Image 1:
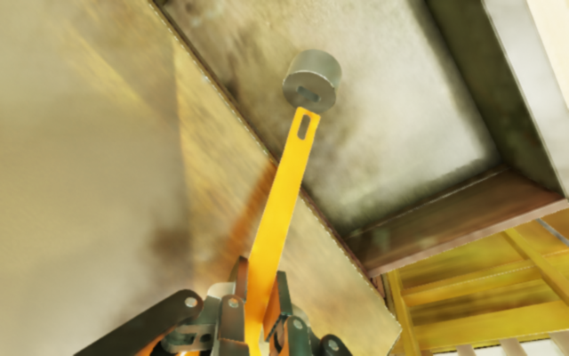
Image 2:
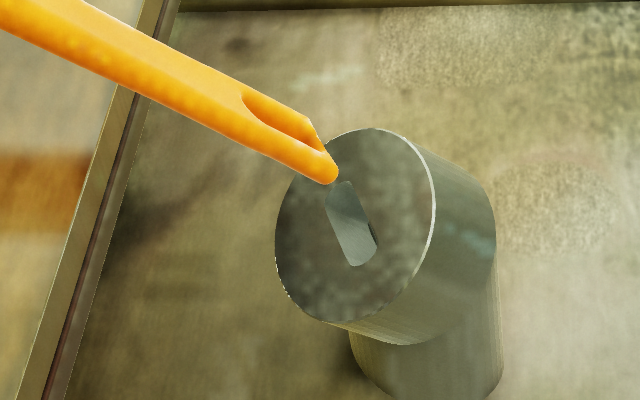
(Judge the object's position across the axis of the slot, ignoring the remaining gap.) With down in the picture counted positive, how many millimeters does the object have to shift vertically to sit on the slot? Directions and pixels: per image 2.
13.6 mm
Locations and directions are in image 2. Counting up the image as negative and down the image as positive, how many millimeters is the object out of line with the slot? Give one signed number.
-13.6 mm
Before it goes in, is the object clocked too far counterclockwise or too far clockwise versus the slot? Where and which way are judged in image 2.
counterclockwise
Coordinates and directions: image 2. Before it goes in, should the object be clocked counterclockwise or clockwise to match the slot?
clockwise
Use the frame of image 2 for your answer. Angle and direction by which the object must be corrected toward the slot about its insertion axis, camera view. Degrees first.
5.5° clockwise
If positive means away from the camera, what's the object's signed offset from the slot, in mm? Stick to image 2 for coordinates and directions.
-11.1 mm
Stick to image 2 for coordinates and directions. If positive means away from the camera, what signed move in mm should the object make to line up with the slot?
+11.1 mm
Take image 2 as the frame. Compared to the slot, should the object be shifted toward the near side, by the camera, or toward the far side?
Toward the far side, 11.1 mm.
